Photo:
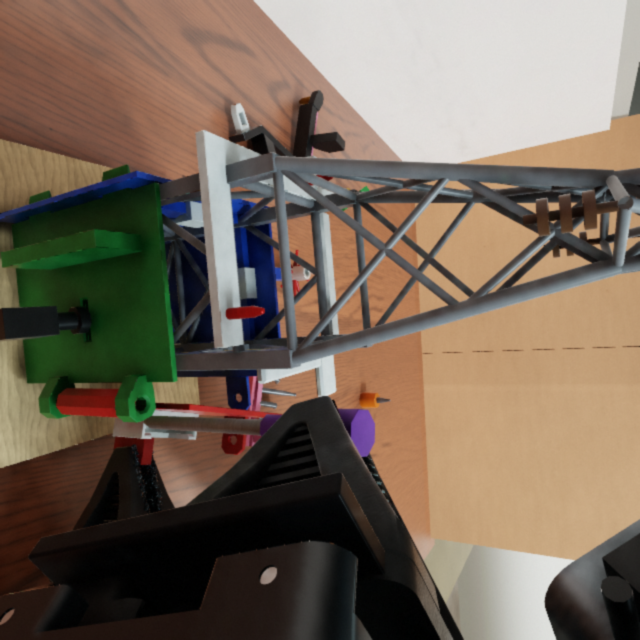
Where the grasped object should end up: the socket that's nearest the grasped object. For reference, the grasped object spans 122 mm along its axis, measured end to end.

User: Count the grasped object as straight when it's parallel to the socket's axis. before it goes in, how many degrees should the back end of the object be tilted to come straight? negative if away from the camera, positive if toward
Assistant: -8°
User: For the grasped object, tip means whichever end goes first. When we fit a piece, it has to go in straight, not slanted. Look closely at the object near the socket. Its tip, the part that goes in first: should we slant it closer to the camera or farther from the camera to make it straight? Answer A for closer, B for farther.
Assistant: A
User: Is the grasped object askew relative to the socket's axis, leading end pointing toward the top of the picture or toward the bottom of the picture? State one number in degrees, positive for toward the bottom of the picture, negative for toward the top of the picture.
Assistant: 0
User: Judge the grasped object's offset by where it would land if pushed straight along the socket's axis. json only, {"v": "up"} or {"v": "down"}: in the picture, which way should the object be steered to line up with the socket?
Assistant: {"v": "up"}
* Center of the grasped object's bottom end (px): [145, 421]
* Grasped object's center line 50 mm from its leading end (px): [215, 425]
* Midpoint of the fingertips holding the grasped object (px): [331, 425]
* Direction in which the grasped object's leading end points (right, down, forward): [-0.80, 0.10, 0.59]
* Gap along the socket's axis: 4.1 mm
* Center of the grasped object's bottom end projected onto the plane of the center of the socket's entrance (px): [139, 421]
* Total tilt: 8°
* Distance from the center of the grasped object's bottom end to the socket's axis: 8.2 mm
